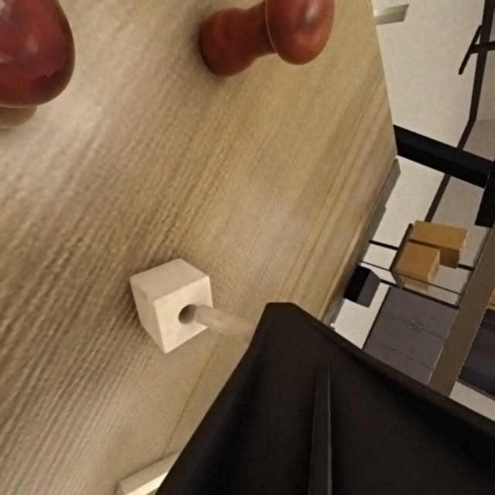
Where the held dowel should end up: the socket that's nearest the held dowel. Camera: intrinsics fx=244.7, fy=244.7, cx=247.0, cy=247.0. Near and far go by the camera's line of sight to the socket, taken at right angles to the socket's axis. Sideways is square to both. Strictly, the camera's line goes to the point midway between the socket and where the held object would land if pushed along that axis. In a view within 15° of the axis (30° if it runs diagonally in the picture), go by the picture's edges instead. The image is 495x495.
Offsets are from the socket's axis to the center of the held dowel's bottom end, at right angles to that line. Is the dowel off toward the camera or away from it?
away

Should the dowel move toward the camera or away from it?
toward

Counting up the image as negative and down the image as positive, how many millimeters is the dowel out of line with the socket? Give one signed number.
-3.9 mm

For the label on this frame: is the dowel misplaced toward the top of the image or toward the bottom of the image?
Top

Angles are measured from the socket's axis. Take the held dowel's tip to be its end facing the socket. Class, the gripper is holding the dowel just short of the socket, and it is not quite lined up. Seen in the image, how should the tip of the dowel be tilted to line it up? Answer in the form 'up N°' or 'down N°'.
up 13°

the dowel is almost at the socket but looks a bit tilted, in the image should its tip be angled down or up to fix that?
its tip should be angled up.
